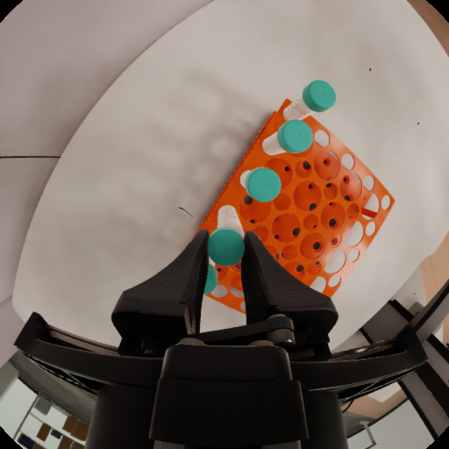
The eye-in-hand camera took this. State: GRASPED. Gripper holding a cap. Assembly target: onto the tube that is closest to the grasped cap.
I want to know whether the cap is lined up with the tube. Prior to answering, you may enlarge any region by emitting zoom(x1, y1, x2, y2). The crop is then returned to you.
zoom(180, 190, 280, 290)
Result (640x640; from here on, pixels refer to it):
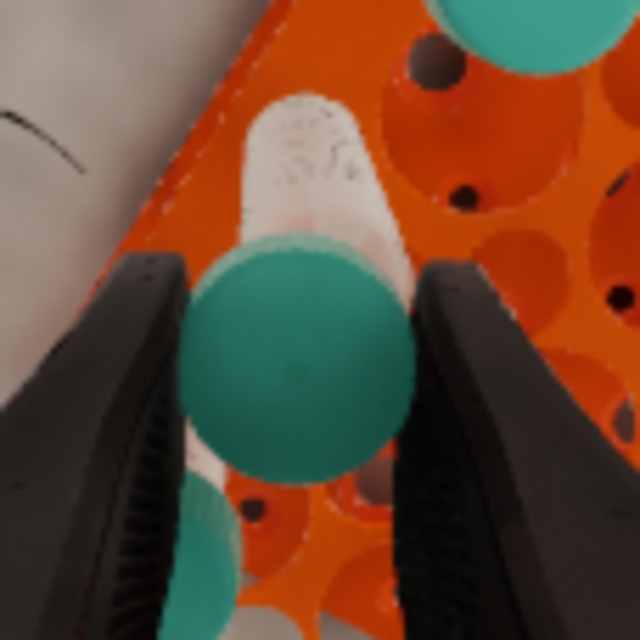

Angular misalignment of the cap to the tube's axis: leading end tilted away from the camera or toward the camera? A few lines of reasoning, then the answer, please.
If it were straight, the cap would be seen about 21° from end-on
It's seen about 10° from end-on
Its back end leans 21 - 10 = 11° toward the camera, so its leading end points away from the camera
Answer: Away

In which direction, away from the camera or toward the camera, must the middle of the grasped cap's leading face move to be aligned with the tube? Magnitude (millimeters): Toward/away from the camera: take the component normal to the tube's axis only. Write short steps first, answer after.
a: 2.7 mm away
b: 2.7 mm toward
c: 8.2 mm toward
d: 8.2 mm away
Leading end at [294, 348], tube at [325, 290]
Gap along the axis ≈ 7.6 mm
Pushed straight on, it lands at [292, 320]
Its miss has a component of 26.3 px away from the camera
Scale that way ≈ 9.92 px/mm
Offset = 26.3 / 9.92 = 2.7 mm
Answer: b
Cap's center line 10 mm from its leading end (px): [296, 370]
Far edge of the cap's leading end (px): [308, 461]
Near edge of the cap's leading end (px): [280, 232]
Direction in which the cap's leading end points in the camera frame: [0.00, -0.08, 1.00]
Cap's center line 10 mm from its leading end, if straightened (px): [298, 391]
